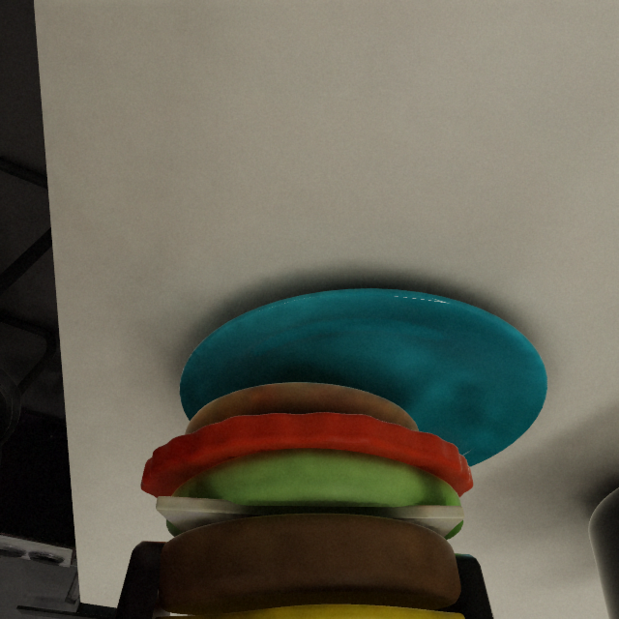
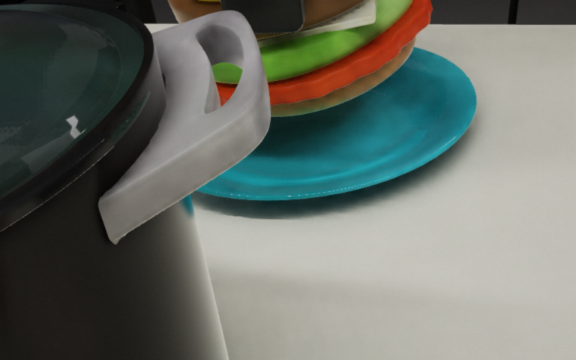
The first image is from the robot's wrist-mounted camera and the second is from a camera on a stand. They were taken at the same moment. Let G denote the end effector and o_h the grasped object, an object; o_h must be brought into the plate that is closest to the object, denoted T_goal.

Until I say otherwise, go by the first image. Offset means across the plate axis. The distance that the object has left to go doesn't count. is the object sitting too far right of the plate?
no
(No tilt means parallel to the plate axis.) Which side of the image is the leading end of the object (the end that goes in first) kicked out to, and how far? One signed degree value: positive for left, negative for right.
5°
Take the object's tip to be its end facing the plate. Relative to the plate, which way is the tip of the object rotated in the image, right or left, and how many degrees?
Left, 5 degrees
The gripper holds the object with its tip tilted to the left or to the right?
The tip is tilted to the left.
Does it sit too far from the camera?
No.
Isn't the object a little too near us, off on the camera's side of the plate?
Yes
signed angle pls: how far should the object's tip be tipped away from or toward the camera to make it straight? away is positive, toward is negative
+6°
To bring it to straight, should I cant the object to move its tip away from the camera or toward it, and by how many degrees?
Tip away from the camera, 6°
